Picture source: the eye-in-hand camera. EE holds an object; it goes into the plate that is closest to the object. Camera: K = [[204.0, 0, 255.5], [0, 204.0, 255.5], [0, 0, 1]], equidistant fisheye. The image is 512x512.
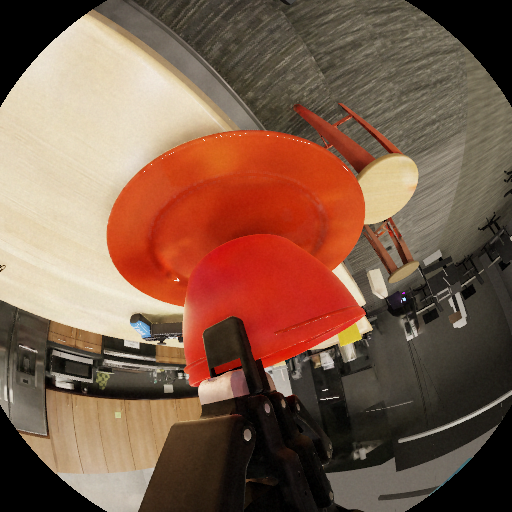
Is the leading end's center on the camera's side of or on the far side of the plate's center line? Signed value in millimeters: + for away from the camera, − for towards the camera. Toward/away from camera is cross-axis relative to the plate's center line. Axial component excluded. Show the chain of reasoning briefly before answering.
Leading end at (246, 270), plate at (241, 263)
Gap along the axis ≈ 16.6 mm
Pushed straight in, it lands at (243, 255)
Its miss has a component of 7.5 px towards the camera
Scale that way ≈ 0.57 px/mm
Offset = 7.5 / 0.57 = 13.2 mm
So: -13.2

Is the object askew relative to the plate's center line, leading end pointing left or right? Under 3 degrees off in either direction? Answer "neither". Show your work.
Leading end at (246, 270)
50 mm back along its center line: (266, 321)
If it were straight, that would be at (256, 324)
The difference has a component of 10.5 px right
At about 1.27 px/mm, that's 10.5 / 1.27 = 8.3 mm
Its tail end leans asin(8.3 / 50) = 10° that way, so its leading end points left
So: Left

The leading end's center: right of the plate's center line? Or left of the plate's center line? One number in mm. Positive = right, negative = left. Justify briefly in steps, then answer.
Leading end at (246, 270), plate at (241, 263)
Gap along the axis ≈ 16.6 mm
Pushed straight in, it lands at (243, 255)
Its miss has a component of 3.0 px right
Scale that way ≈ 1.04 px/mm
Offset = 3.0 / 1.04 = 2.9 mm
So: 2.9

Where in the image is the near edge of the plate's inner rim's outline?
(220, 142)

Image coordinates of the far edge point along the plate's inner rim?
(249, 305)

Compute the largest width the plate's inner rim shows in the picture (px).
249

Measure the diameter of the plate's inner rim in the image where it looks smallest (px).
162

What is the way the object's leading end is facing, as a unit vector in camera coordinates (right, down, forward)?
[-0.34, -0.77, 0.53]

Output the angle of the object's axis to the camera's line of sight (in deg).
61
